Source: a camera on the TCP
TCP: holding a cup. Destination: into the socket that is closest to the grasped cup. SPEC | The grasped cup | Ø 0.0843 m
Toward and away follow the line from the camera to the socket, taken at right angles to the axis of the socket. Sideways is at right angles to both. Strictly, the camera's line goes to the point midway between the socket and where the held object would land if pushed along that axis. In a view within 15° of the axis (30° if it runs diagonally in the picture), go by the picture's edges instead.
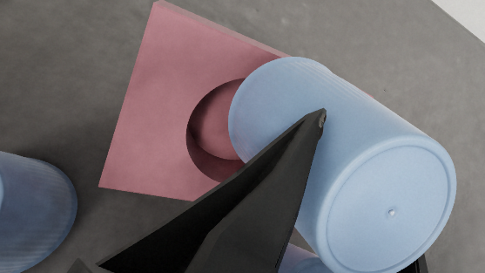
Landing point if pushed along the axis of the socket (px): [284, 111]
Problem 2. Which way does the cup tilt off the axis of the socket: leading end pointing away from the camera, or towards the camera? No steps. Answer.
Away
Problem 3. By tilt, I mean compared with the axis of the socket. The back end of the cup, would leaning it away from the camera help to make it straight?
Yes
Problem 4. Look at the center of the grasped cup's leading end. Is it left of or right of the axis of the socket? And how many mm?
Right, 31 mm
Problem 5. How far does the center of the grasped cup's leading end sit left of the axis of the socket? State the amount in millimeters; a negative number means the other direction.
-31
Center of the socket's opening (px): [249, 135]
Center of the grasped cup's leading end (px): [291, 119]
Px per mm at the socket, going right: 1.4
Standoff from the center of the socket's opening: 16 mm
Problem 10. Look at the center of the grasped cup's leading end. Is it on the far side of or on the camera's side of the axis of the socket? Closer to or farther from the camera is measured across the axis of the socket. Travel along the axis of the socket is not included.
Camera's side
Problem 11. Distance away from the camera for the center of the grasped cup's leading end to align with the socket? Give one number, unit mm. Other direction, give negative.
3
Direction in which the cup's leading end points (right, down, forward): [-0.33, -0.29, 0.90]
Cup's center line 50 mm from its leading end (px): [321, 148]
